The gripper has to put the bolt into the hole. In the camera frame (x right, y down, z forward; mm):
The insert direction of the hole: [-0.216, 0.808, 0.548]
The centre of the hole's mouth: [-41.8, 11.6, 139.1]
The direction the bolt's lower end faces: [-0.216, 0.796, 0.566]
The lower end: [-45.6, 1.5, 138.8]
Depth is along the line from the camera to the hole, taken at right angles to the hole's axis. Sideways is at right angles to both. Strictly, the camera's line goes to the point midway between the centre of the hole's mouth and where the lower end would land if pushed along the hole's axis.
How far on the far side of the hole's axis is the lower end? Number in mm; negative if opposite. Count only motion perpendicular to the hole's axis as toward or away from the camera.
6.5
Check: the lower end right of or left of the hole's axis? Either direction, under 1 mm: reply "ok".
left
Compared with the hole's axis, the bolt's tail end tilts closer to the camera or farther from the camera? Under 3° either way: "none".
none
